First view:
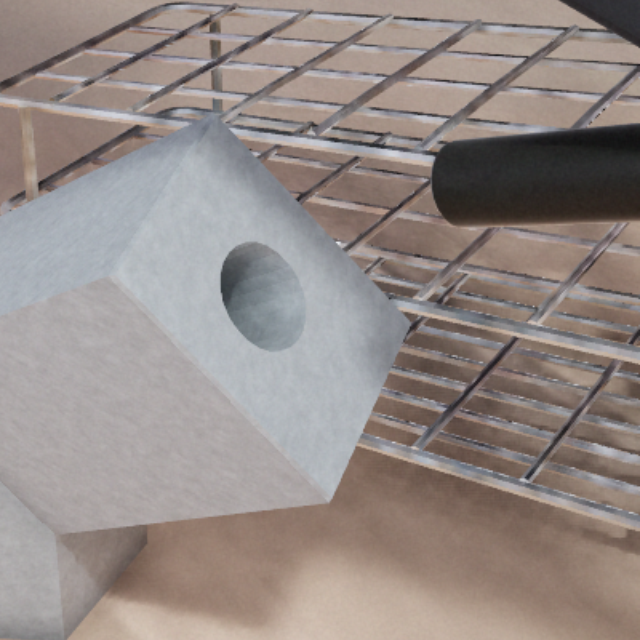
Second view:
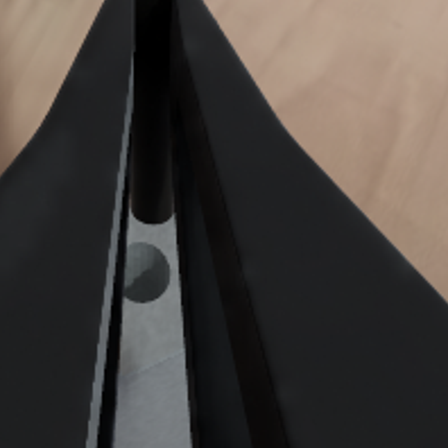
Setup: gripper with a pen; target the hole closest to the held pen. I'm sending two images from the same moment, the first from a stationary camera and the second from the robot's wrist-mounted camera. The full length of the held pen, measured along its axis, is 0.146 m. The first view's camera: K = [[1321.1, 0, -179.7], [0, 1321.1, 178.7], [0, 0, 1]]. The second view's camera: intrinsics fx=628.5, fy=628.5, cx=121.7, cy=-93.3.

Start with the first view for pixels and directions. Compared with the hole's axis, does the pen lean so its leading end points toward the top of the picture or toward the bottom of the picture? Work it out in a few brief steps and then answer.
Leading end at (452, 184)
10 mm back along its center line: (568, 176)
If it were straight, that would be at (557, 148)
The difference has a component of 29.3 px toward the bottom of the picture
At about 12.51 px/mm, that's 29.3 / 12.51 = 2.3 mm
Its back end leans asin(2.3 / 10) = 13° that way, so its leading end points toward the top of the picture
Answer: up
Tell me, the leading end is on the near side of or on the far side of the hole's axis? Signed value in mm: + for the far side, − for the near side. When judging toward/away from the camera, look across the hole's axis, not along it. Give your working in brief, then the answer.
The first view: leading end at (452, 184), hole at (263, 296)
The second view: leading end at (152, 209), hole at (140, 271)
Let g be the gap along the axis, d the offset away from the first view's camera, and s the offset downward in the first view
s ≈ -4.5 mm
In the first view it looks 18.1 mm out along the axis: 0.73 g + 0.68 d + 0.01 s = 18.1
In the second view it looks 1.9 mm across the axis (right is positive): -0.99 d + 0.14 s = 1.9
Solving: g = 27.2 mm, d = -2.6 mm
Answer: -2.6
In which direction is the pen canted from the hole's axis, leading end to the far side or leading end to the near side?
near side
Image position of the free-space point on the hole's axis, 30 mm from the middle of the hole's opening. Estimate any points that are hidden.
(518, 219)
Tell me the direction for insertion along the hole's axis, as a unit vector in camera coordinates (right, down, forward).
[-0.45, 0.30, 0.84]
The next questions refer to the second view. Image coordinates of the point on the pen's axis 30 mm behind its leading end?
(153, 52)
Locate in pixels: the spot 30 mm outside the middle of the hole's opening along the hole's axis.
(141, 173)
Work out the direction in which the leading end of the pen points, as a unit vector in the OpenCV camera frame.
[0.01, 0.96, 0.29]
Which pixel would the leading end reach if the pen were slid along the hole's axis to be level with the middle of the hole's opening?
(150, 297)
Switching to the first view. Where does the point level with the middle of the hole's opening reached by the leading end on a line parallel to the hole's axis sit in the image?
(232, 260)
